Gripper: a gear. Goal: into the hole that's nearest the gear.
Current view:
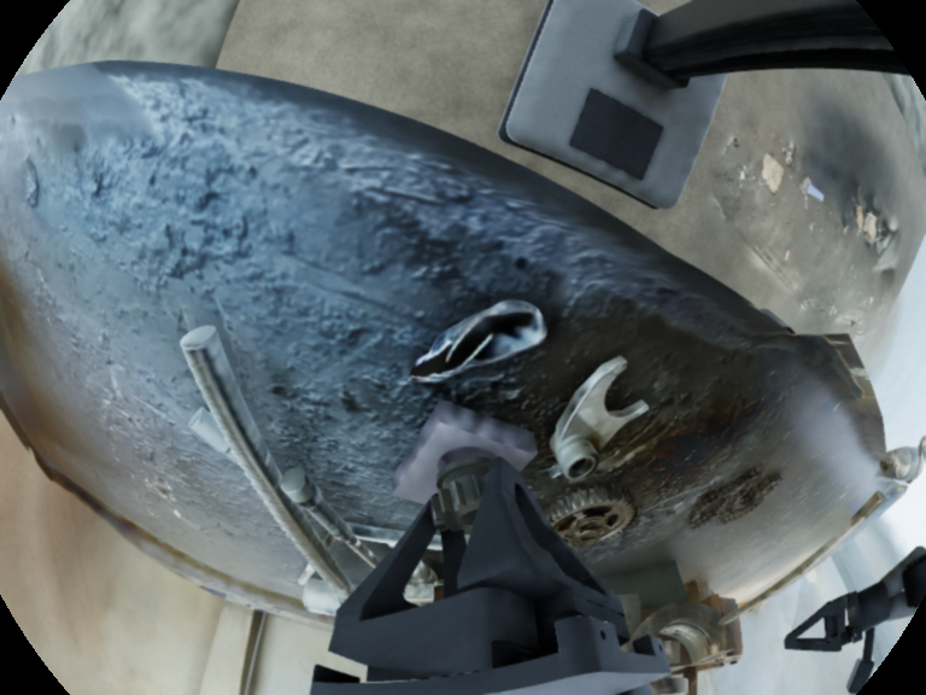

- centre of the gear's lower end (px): (467,474)
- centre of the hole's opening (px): (468,466)
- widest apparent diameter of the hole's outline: 62 px
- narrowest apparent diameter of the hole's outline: 38 px
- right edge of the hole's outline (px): (499,465)
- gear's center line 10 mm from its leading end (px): (472,493)
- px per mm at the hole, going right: 2.0
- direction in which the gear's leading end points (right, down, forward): [-0.22, -0.64, 0.73]
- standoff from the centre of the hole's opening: 9.9 mm
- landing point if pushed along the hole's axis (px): (467,458)
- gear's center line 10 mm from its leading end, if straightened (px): (467,491)
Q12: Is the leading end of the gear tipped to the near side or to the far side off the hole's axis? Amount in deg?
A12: 9° to the near side
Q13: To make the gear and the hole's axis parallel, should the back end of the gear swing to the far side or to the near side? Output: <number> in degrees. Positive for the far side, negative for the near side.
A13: -9
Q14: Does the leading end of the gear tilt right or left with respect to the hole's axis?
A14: left
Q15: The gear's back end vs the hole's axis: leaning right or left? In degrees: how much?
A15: 12° right
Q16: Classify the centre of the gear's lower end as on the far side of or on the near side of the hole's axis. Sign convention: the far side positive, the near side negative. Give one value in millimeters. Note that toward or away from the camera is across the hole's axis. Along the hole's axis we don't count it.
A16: -6.8
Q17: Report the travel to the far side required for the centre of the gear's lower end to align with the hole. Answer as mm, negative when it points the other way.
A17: 6.8
